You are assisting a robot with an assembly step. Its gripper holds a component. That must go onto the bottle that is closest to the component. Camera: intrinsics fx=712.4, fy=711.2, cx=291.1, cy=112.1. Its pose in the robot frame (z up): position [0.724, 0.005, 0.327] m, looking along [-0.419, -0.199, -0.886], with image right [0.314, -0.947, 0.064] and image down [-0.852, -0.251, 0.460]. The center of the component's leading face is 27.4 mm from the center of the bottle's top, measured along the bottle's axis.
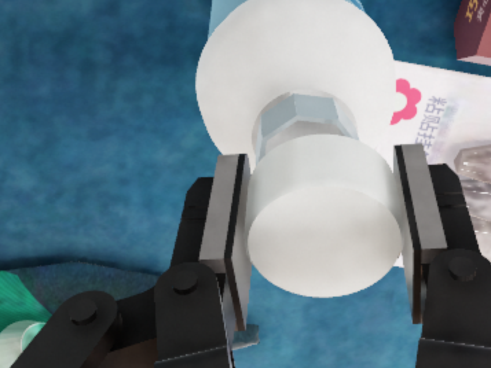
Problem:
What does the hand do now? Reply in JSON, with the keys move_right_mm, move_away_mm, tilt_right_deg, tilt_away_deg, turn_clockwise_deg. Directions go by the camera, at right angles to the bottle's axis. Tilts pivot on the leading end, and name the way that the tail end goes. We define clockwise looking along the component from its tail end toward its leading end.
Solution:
{"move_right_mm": -2.0, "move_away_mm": 7.4, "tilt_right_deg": 5, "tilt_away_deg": -6, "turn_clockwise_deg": 0}
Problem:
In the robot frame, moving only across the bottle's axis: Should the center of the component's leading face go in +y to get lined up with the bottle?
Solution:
no
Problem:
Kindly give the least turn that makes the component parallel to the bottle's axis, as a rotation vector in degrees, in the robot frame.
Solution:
[2, 8, 0]
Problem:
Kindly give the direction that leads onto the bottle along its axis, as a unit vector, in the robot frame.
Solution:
[0.00, 0.00, -1.00]
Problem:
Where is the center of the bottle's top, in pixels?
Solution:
[308, 162]
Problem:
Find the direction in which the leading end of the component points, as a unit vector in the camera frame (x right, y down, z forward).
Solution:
[0.00, -0.56, 0.83]
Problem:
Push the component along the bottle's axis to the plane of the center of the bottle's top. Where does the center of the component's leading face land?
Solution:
[312, 138]
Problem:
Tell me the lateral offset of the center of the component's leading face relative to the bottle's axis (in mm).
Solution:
7.7
